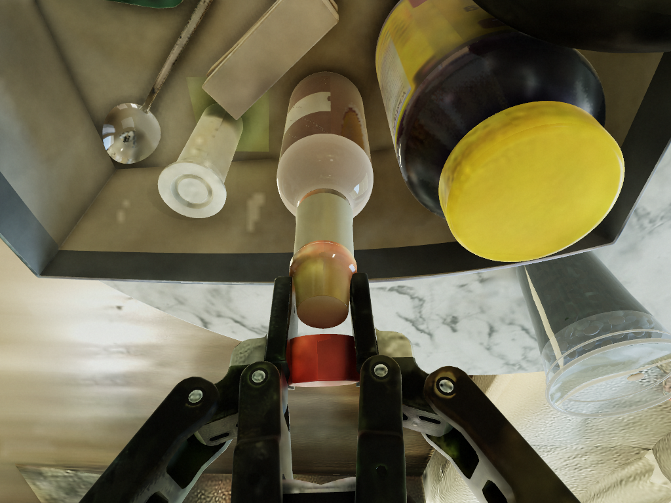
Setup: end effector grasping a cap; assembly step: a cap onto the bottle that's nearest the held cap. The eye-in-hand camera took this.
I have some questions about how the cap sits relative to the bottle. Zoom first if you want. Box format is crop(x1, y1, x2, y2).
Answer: crop(240, 260, 400, 420)
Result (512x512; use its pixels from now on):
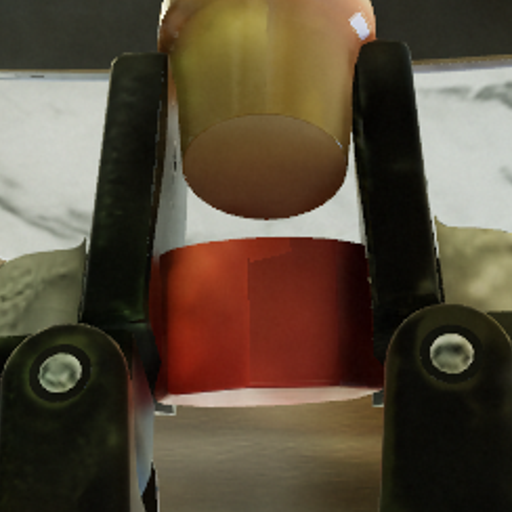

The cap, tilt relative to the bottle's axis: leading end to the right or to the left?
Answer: Left

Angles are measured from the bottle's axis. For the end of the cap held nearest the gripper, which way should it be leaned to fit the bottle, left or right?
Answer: left

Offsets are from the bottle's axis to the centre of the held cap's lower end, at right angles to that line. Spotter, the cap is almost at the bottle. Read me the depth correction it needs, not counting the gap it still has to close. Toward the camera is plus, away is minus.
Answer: +6.7 mm

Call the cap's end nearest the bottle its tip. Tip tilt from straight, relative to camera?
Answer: 27° toward the camera.

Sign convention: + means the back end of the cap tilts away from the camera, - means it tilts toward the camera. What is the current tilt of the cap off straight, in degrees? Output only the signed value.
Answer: +27

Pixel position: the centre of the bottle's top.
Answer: [264, 169]

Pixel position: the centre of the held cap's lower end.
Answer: [264, 256]

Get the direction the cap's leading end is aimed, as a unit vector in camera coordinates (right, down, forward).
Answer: [-0.04, -0.93, 0.37]

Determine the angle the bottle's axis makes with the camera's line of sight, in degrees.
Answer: 50 degrees

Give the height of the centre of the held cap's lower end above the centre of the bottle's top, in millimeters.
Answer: 6.6 mm

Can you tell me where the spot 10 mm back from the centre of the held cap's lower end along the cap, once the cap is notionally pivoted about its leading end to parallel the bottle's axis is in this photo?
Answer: [263, 336]
